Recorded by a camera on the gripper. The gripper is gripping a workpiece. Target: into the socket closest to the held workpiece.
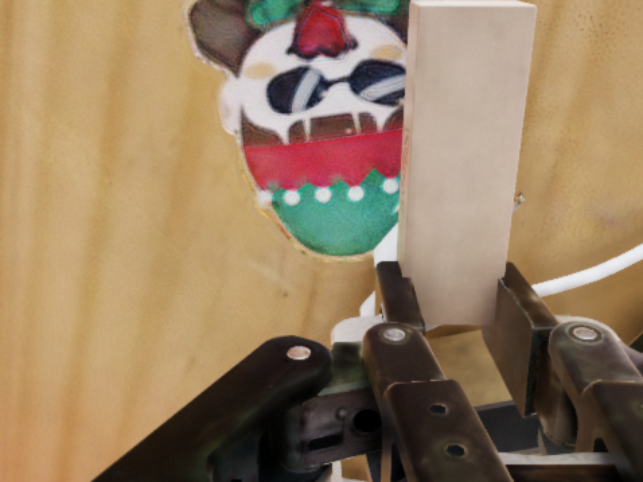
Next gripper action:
Tilt the workpiece's back end 13° left, pivoting on its leading end. Shift the workpiece 14.6 mm right and 1.4 mm toward the camera. Then slide it straight in.
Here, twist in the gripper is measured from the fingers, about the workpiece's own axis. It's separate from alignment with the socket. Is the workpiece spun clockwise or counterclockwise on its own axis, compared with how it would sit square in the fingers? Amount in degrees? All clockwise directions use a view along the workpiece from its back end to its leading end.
0°
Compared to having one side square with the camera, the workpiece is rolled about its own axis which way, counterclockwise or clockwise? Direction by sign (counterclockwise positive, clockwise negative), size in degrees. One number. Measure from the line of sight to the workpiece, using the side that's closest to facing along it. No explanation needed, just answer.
13
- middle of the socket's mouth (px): (521, 425)
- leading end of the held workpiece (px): (444, 310)
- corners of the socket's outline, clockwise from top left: (464, 413), (562, 395), (586, 438), (477, 457)
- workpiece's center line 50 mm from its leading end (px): (460, 117)
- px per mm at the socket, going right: 3.9
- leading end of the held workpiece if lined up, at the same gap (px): (503, 305)
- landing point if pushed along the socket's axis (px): (466, 427)
